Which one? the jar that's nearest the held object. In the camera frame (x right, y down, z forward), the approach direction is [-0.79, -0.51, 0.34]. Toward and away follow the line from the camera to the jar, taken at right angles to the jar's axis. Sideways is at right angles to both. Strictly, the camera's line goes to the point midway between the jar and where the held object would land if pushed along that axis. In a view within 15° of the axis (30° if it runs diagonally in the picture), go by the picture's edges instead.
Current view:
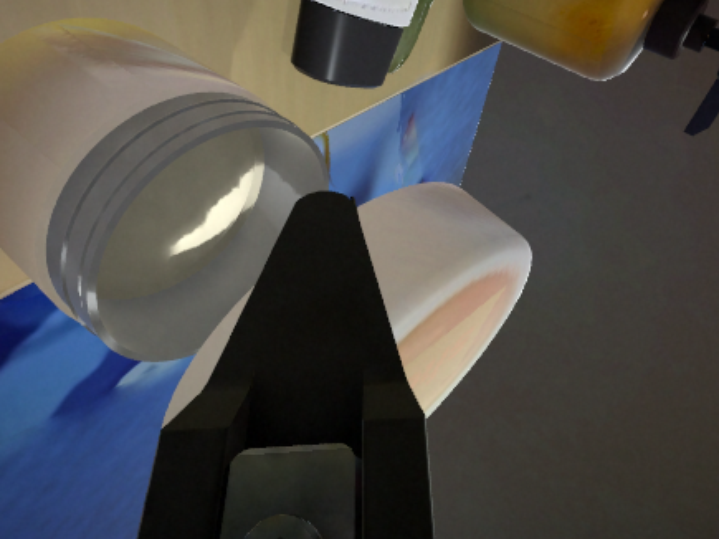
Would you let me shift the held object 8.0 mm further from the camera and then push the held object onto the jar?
No. Swing the held object's back end 7.9° toward the top of the picture, pivoting on its leading end. Then make that move, and slide it straight on.
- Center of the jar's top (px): (231, 247)
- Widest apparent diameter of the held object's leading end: 405 px
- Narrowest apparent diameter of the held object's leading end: 151 px
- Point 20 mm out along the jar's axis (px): (293, 296)
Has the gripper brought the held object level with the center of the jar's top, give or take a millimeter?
No
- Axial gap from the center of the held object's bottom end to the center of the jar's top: 38.2 mm
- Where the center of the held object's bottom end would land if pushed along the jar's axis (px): (213, 232)
